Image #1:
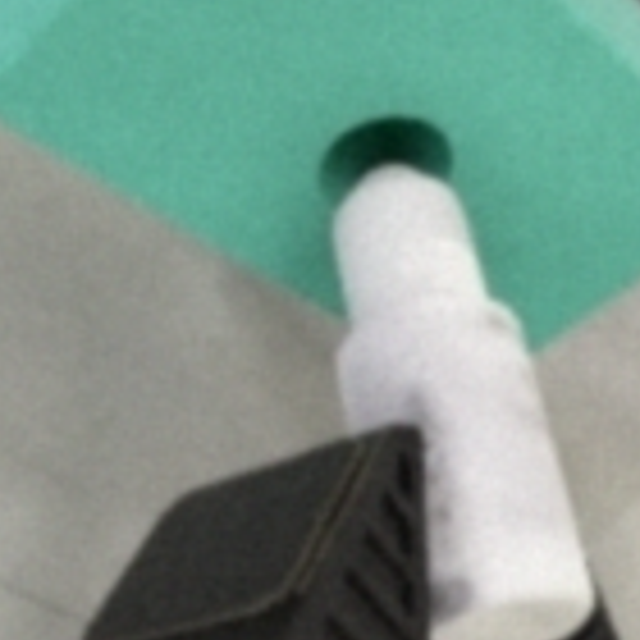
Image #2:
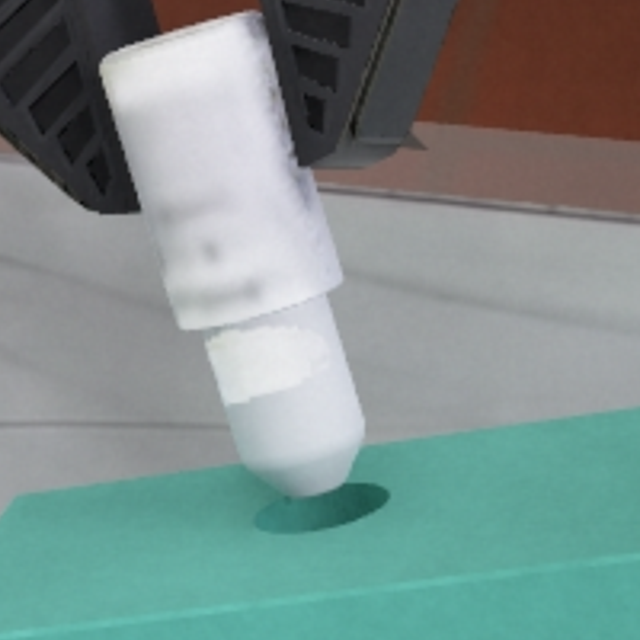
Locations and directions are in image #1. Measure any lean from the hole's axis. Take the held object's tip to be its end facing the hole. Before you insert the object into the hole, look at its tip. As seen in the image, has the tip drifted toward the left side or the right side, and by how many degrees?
The right side, 2.0 degrees
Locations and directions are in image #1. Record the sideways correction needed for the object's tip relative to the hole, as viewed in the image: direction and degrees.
Left, 2.0°
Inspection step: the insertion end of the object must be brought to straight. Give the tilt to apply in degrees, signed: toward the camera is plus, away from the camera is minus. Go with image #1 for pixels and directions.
-7.4°
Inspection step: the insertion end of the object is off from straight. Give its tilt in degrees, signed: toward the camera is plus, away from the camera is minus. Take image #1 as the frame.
7.4°
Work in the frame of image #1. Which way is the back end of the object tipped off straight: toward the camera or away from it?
The back end is tipped away from the camera.
